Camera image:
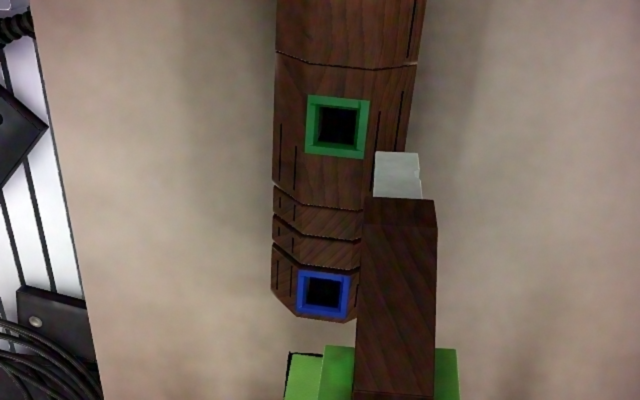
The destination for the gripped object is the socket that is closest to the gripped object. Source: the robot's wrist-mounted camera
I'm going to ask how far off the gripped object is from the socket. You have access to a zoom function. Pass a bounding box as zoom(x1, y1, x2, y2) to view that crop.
zoom(290, 0, 540, 250)
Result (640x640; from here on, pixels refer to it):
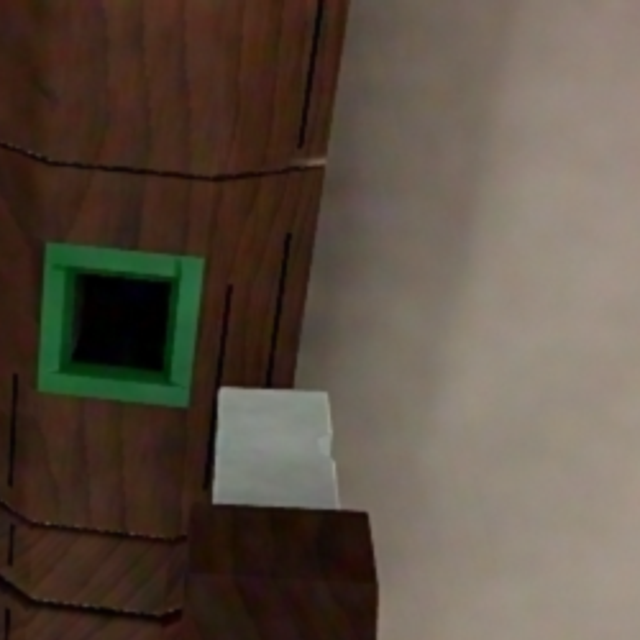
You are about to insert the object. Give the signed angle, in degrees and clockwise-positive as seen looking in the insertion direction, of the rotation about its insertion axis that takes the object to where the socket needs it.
+4°
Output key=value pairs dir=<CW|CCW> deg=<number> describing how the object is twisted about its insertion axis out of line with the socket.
dir=CCW deg=4
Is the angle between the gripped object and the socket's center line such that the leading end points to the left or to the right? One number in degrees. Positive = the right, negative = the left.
-2
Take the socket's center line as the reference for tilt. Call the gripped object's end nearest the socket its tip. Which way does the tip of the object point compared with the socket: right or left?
Left
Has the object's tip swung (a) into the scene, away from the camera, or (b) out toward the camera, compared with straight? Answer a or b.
b
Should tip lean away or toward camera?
away
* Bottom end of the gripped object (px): [269, 423]
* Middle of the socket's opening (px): [118, 326]
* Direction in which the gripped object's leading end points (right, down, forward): [0.11, -0.51, 0.85]
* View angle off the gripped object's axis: 27°
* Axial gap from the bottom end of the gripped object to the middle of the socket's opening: 27 mm
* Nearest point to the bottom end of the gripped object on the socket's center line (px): [94, 398]
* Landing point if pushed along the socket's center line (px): [270, 347]
